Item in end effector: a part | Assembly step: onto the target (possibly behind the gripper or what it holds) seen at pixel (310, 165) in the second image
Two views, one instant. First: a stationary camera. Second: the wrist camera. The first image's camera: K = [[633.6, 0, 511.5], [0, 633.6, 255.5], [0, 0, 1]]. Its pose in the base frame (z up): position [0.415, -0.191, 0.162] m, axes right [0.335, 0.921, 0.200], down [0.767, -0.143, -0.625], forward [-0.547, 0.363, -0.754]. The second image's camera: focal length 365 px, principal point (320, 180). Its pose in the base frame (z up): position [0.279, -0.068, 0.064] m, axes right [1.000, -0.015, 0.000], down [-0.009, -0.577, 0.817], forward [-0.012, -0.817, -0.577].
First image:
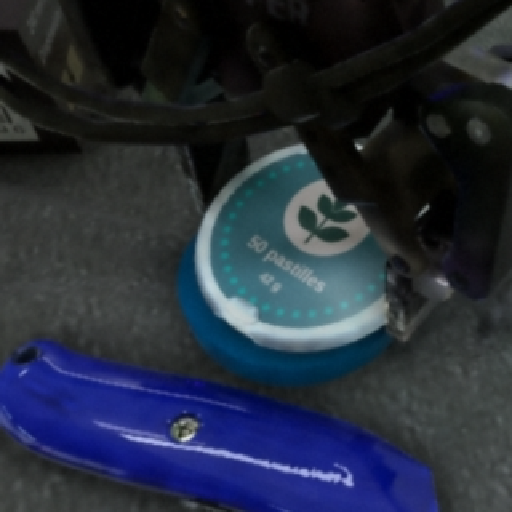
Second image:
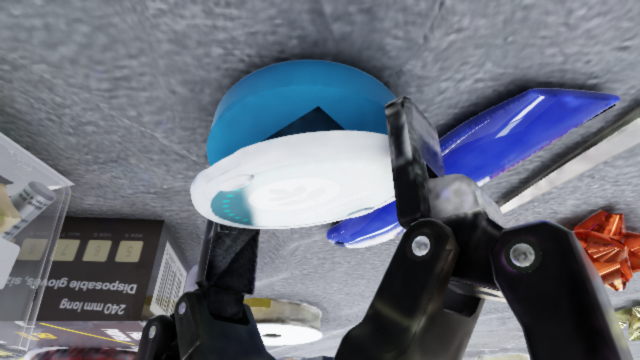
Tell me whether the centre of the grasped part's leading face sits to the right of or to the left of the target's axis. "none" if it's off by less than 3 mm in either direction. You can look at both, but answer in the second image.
none
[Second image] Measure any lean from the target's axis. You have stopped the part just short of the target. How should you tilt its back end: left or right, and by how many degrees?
Left, 9°
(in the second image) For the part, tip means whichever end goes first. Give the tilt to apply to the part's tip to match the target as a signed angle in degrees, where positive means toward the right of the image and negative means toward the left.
+9°
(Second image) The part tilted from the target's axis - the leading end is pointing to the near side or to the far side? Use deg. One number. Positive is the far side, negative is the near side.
-14
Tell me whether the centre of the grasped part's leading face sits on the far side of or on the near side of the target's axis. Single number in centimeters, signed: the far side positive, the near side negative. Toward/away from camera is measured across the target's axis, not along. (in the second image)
-0.6
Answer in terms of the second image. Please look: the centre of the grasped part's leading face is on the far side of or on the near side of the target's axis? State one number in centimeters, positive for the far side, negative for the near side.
-0.6
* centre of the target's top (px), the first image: (301, 269)
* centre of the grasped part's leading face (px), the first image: (317, 240)
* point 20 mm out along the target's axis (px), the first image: (298, 231)
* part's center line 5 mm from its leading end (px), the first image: (313, 233)
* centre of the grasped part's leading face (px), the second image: (308, 185)
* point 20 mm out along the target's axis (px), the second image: (309, 209)
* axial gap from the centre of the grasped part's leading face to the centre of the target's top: 1.4 cm
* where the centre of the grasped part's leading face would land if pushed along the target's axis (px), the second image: (308, 155)
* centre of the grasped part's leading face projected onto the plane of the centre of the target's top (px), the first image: (319, 265)
